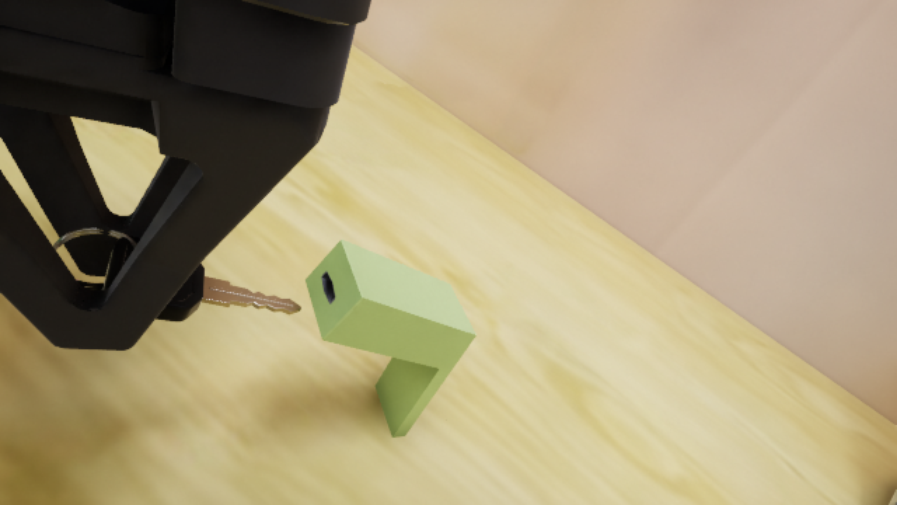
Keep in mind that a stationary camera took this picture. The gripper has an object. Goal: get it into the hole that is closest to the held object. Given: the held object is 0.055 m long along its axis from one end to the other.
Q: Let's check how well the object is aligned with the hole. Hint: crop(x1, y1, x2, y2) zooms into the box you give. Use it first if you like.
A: crop(180, 210, 370, 400)
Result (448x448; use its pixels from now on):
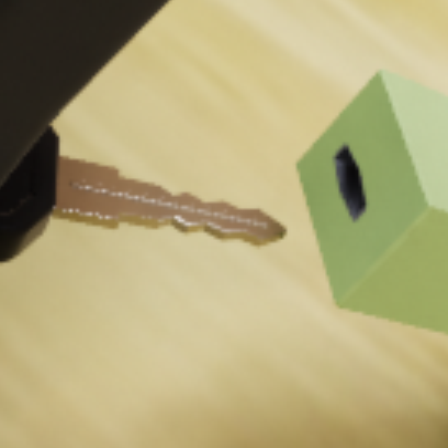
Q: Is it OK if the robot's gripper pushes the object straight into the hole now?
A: Not yet. Swing the object's tail end 4° up in the image and 13° closer to the camera, pivoting on its leading end. Shift the object 0.7 cm up in the image and 0.5 cm closer to the camera. Then guide it straight in.
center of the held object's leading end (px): (284, 233)
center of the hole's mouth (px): (349, 181)
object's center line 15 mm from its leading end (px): (147, 204)
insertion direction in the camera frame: [0.65, 0.31, 0.70]
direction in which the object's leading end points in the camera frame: [0.81, 0.25, 0.54]
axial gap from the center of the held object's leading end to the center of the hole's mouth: 0.3 cm
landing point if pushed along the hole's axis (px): (304, 239)
